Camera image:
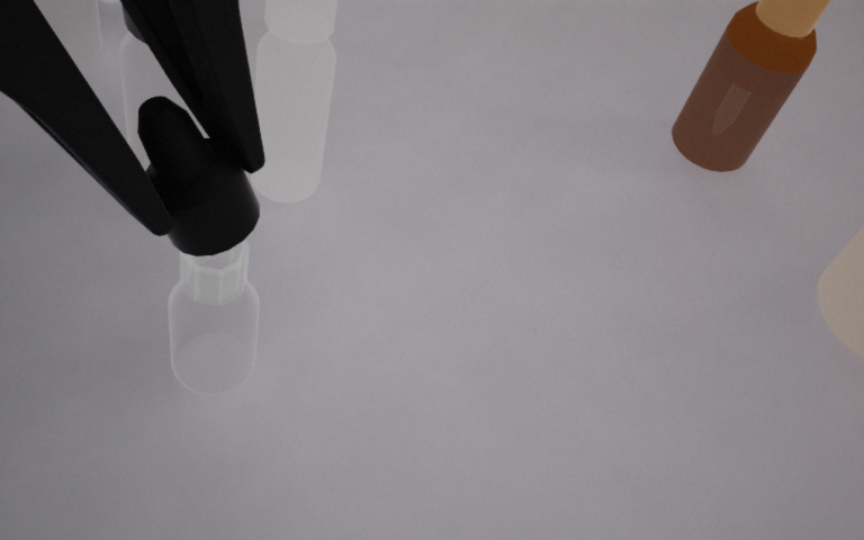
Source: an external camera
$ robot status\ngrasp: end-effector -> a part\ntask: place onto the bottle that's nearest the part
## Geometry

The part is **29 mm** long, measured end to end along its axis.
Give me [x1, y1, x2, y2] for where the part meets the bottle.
[0, 40, 320, 360]
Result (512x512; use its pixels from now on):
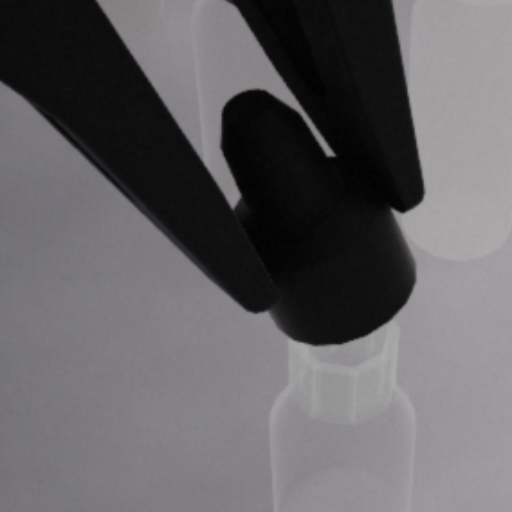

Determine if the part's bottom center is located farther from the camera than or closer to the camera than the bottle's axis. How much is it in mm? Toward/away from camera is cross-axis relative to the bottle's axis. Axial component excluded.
closer, 2.3 mm

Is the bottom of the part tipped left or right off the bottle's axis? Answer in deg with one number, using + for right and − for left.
19

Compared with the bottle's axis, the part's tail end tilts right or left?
left
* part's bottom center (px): (343,287)
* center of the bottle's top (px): (345,333)
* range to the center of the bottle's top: 18.6 cm
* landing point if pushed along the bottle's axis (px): (343,346)
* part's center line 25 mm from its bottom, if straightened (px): (345,134)
